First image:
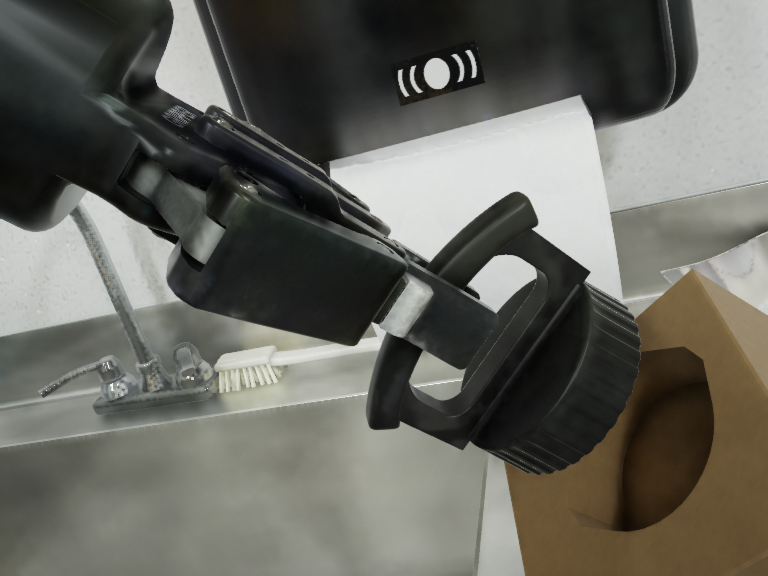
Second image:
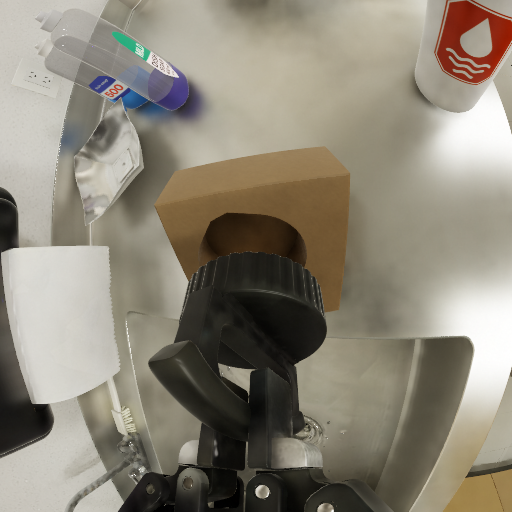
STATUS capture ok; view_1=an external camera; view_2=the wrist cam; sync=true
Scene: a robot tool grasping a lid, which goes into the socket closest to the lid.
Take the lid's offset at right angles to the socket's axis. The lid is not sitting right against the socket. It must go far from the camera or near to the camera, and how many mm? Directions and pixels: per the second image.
Far from the camera, by 9.5 mm.

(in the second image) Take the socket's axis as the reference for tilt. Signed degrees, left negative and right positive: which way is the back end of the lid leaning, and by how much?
-4°
